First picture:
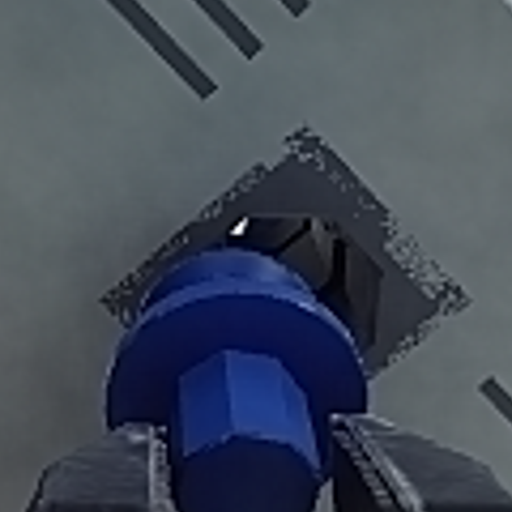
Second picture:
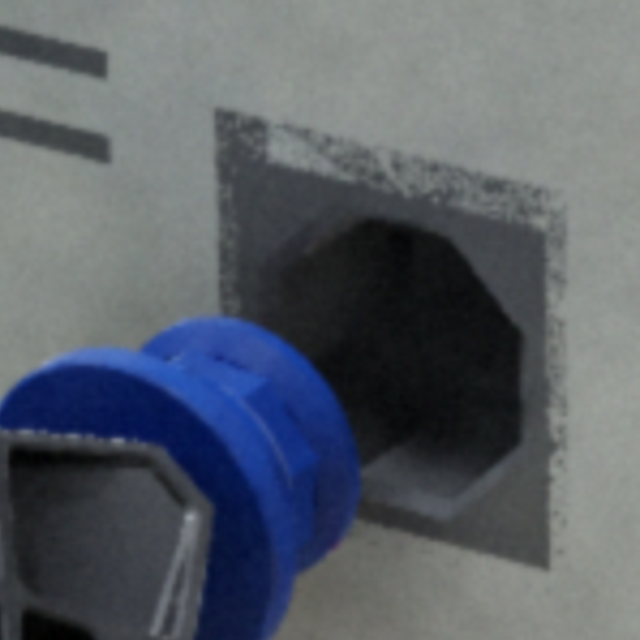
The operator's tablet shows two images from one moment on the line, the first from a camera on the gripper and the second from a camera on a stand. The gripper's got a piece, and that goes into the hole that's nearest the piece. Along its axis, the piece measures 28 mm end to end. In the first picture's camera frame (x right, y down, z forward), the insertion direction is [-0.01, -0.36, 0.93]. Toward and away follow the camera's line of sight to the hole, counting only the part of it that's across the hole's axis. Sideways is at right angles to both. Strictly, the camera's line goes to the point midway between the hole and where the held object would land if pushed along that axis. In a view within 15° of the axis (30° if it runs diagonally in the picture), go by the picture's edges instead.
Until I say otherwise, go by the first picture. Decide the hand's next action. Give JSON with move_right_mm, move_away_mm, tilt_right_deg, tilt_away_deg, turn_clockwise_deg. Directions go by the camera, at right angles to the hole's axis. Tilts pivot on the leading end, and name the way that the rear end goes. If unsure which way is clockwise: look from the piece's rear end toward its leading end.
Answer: {"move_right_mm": 5.7, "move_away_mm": 2.8, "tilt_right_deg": 1, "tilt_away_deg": -1, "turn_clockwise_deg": 0}
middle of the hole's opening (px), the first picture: [279, 303]
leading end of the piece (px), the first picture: [226, 323]
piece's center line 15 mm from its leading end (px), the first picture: [236, 405]
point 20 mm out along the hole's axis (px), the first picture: [305, 399]
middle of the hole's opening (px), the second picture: [393, 359]
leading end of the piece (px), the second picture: [260, 432]
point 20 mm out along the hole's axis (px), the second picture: [217, 470]
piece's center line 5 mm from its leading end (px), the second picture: [217, 463]
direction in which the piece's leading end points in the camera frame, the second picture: [0.59, -0.39, 0.71]
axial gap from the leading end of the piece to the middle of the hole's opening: 8 mm
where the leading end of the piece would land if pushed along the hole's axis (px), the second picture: [326, 391]
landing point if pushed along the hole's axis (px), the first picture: [221, 291]
